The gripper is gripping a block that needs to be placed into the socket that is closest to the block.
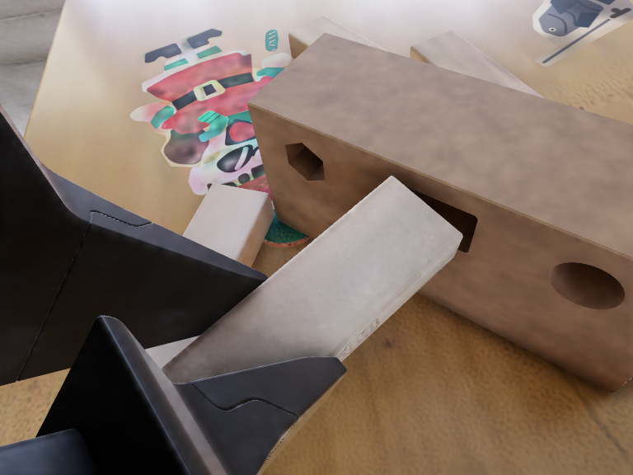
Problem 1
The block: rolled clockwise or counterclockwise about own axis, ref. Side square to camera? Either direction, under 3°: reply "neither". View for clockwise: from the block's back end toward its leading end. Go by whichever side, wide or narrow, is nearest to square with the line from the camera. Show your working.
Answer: Across its leading end, its midline runs from (389, 188) to (458, 247)
Square to the camera, that would run from (391, 182) to (455, 251)
So it's rolled about 16° counterclockwise
So: counterclockwise

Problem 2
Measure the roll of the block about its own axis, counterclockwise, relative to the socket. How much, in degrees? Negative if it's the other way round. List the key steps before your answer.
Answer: Across its leading end, its midline runs from (389, 188) to (458, 247)
Matched to the socket, that would run from (389, 191) to (459, 244)
So it's rolled about 8° clockwise
So: -8

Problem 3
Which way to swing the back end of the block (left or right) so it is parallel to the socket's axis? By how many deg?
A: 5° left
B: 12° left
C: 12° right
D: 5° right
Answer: C

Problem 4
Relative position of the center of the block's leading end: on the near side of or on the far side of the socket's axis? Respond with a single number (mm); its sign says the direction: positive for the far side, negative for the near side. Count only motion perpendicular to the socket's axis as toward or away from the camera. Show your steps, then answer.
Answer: Leading end at (423, 216), socket at (427, 216)
Gap along the axis ≈ 4.4 mm
Pushed straight in, it lands at (430, 205)
Its miss has a component of 11.3 px to the near side
Scale that way ≈ 2.21 px/mm
Offset = 11.3 / 2.21 = 5.1 mm
So: -5.1

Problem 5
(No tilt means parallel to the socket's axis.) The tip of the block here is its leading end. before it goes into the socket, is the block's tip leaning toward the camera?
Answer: yes

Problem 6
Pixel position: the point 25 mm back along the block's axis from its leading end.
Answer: (354, 277)

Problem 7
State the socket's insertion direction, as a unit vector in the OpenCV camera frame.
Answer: [0.57, -0.69, 0.44]

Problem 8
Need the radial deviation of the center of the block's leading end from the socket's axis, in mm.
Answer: 5.2
